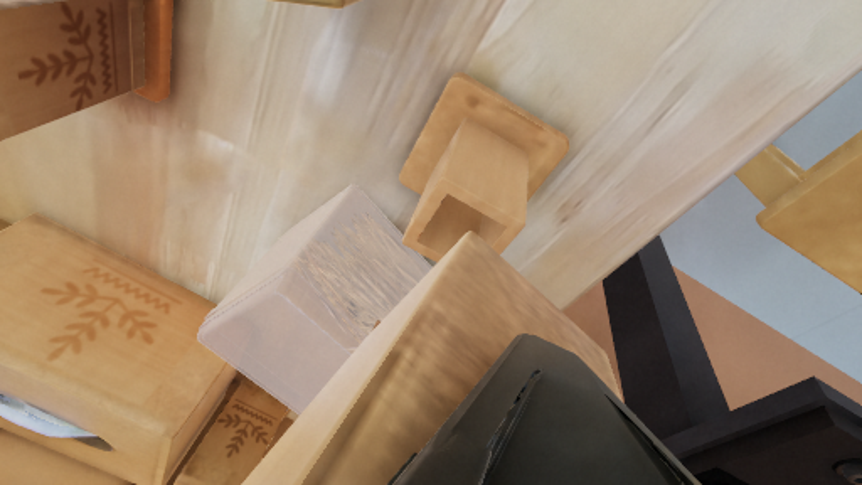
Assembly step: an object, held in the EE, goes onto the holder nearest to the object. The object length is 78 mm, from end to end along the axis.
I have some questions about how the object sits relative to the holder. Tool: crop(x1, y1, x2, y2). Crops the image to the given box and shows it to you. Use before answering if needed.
crop(240, 65, 660, 485)
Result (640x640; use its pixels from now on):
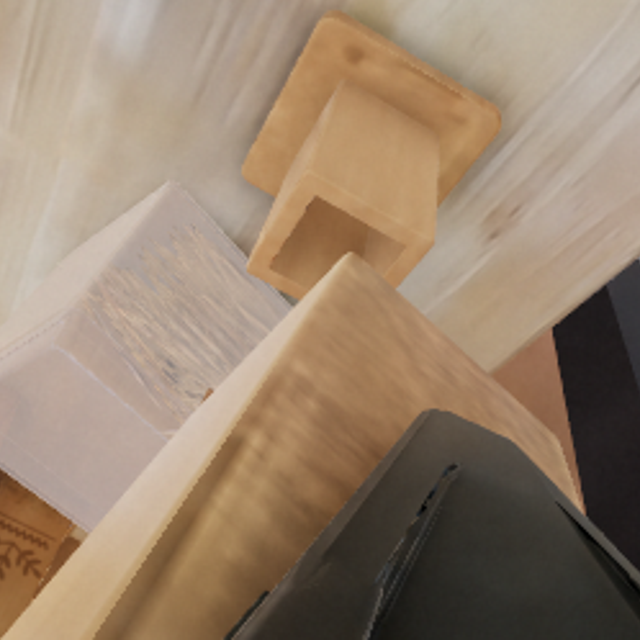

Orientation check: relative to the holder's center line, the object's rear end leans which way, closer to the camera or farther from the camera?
Closer

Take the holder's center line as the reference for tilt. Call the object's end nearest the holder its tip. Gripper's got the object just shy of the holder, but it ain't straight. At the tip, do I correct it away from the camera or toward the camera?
Toward

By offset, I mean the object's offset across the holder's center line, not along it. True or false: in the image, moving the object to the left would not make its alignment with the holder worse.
True

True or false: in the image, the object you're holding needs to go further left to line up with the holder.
True

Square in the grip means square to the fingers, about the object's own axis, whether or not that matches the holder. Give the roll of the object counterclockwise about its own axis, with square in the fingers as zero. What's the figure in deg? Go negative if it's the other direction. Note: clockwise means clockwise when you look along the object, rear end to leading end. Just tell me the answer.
-7

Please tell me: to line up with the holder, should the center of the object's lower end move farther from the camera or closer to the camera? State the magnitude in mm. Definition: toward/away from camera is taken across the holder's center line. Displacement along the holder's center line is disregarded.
Closer, 0.6 mm

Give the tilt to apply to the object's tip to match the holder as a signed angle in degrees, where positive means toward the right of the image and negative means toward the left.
-5°

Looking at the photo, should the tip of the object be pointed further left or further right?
It should be pointed further left.

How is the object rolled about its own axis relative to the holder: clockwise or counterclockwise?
Clockwise

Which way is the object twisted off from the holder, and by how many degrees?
Clockwise, 8°
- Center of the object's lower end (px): (360, 429)
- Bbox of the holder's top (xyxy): [241, 167, 439, 334]
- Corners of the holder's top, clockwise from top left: (306, 167), (439, 243), (358, 334), (241, 271)
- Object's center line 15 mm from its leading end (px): (346, 481)
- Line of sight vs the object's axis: 29°
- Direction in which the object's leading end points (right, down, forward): [0.23, -0.24, 0.94]
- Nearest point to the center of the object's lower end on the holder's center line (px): (294, 411)
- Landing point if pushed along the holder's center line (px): (383, 270)
